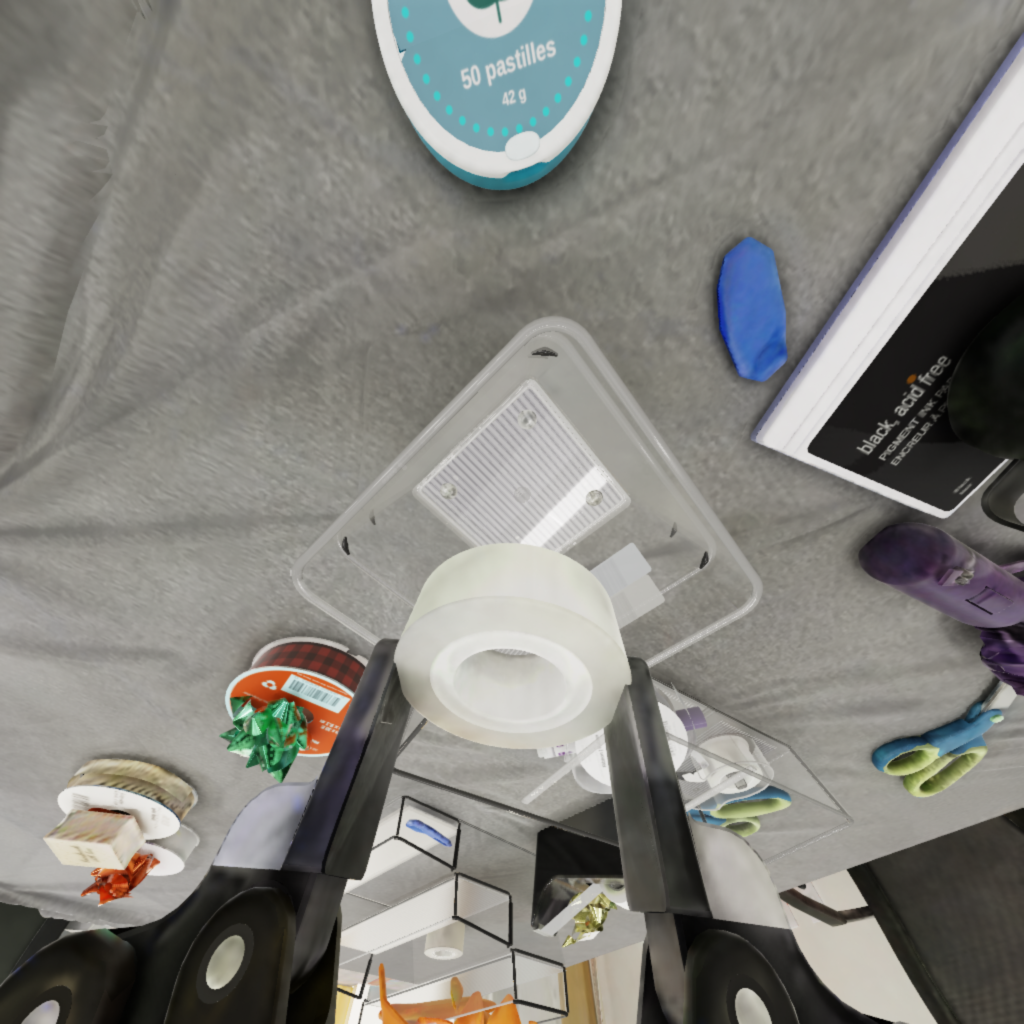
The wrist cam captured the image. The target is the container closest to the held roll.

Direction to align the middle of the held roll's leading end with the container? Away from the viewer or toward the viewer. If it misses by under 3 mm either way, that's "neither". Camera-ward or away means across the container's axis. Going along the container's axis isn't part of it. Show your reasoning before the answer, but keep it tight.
Leading end at (514, 622), container at (531, 590)
Gap along the axis ≈ 5.5 mm
Pushed straight in, it lands at (514, 609)
Its miss has a component of 17.8 px away from the viewer
Scale that way ≈ 2.74 px/mm
Offset = 17.8 / 2.74 = 6.5 mm
Answer: toward

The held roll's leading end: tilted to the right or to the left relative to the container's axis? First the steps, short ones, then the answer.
Leading end at (514, 622)
10 mm back along its center line: (511, 654)
If it were straight, that would be at (514, 652)
The difference has a component of 3.2 px to the left
At about 4.01 px/mm, that's 3.2 / 4.01 = 0.8 mm
Its rear end leans asin(0.8 / 10) = 5° that way, so its leading end points to the right
Answer: right

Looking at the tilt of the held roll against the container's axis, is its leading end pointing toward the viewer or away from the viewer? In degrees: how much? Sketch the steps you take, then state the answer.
If it were straight, the held roll would be seen about 44° from end-on
It's seen about 48° from end-on
Its rear end leans 48 - 44 = 4° away from the viewer, so its leading end points toward the viewer
Answer: 4° toward
